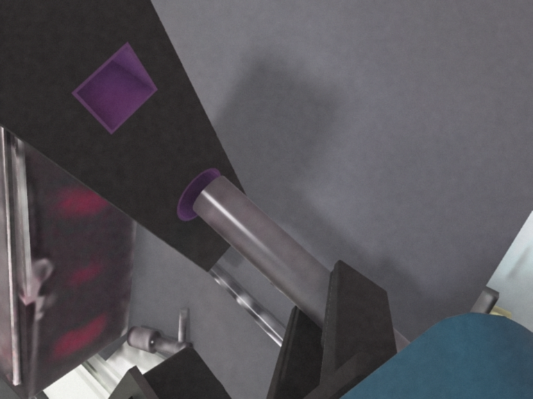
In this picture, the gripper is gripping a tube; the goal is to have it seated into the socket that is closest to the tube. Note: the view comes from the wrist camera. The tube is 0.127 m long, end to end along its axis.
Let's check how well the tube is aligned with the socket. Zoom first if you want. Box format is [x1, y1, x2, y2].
[160, 100, 400, 340]
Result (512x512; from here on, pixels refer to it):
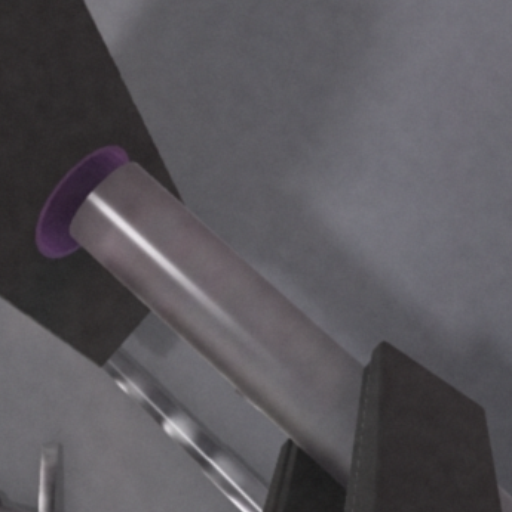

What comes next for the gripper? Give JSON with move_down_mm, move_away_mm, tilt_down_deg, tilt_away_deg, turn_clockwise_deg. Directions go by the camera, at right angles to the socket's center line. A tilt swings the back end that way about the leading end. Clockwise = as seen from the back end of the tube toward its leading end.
{"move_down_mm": 3.1, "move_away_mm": 2.6, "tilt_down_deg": -4, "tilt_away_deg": -11, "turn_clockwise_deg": 0}
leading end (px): (99, 195)
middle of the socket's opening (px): (85, 203)
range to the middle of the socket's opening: 17.6 cm
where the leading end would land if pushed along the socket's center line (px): (89, 187)
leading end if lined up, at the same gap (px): (94, 210)
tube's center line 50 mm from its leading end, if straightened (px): (288, 343)
